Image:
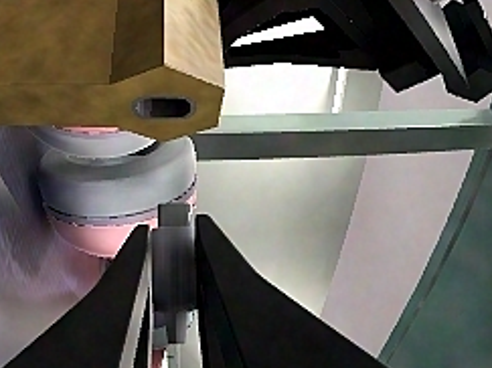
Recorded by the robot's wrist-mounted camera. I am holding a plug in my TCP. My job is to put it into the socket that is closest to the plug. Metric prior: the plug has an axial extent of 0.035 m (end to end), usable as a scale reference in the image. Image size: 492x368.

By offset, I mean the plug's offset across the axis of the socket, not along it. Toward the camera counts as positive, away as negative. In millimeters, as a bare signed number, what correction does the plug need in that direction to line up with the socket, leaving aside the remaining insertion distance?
1.8
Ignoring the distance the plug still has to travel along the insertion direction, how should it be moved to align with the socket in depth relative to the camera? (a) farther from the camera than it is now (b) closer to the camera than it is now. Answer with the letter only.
b
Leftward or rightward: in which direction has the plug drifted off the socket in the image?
Rightward
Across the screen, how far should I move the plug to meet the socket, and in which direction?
2.6 mm to the left
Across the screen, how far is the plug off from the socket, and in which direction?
2.6 mm to the right
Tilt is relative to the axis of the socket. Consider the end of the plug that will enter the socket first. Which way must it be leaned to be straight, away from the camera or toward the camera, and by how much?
Away from the camera, 4.7°
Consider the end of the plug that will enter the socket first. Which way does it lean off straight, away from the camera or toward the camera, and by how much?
Toward the camera, 4.7°
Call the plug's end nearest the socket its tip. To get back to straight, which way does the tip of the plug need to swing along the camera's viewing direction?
Away from the camera
